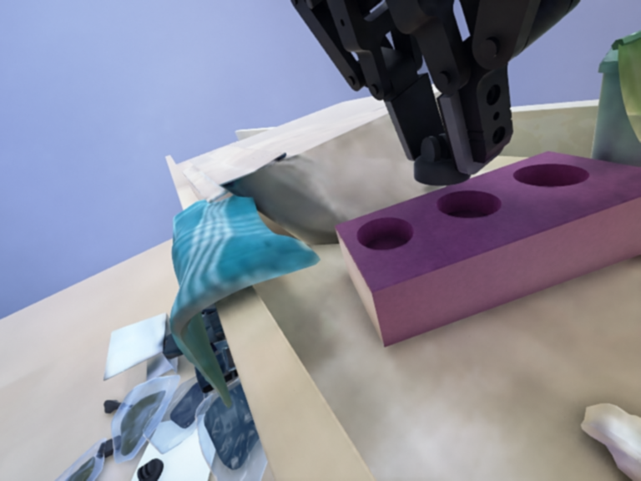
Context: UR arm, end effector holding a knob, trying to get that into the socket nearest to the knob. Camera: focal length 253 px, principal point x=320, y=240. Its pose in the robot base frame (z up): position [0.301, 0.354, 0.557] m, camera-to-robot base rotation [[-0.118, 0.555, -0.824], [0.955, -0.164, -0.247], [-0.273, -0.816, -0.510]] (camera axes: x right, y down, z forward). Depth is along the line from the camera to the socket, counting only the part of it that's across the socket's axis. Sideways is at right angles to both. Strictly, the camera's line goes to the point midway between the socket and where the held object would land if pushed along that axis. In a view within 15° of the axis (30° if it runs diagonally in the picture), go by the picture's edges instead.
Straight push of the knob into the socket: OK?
No. Tilt the knob's upper end 4 degrees left and 3 degrees toward the camera, pivoting on its bottom. Shift the knob 11.7 mm right and 7.2 mm toward the camera. Then slide it straight in.

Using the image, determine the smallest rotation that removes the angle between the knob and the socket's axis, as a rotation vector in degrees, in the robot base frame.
[5, 2, 0]

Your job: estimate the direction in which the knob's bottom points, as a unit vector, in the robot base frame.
[0.03, -0.08, -1.00]

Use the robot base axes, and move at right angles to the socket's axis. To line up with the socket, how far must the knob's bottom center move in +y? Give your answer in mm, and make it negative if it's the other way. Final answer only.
9.2
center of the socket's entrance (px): x=466, y=203
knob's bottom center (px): x=440, y=176
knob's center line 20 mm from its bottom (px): x=443, y=136
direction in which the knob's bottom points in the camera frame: [0.19, 0.84, 0.50]
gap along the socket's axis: 12.6 mm
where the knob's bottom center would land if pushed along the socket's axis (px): x=441, y=198
